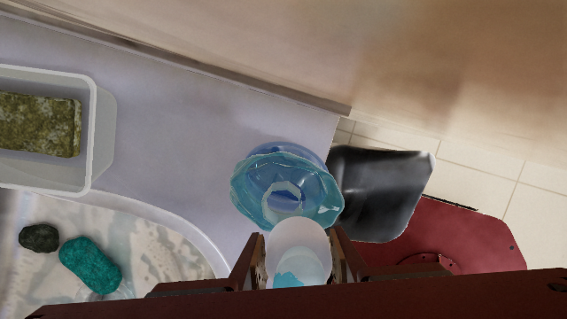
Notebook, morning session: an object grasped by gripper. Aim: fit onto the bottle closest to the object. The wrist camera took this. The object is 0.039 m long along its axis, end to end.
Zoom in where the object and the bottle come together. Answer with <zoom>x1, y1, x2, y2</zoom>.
<zoom>230, 160, 370, 300</zoom>
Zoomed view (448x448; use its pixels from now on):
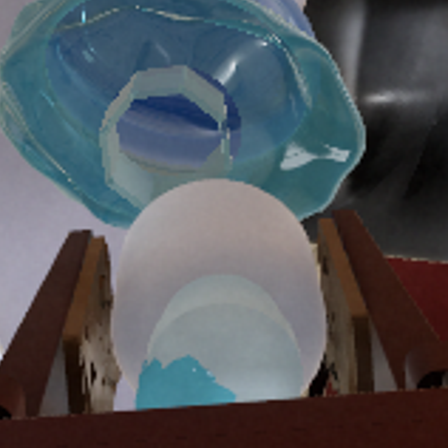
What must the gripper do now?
Move the object 9.5 mm left and 9.9 mm to the near side. Then slide it straight on.
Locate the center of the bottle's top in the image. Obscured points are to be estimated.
(165,151)
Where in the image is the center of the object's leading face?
(216,273)
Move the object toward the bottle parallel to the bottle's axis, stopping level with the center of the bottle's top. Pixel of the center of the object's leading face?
(214,204)
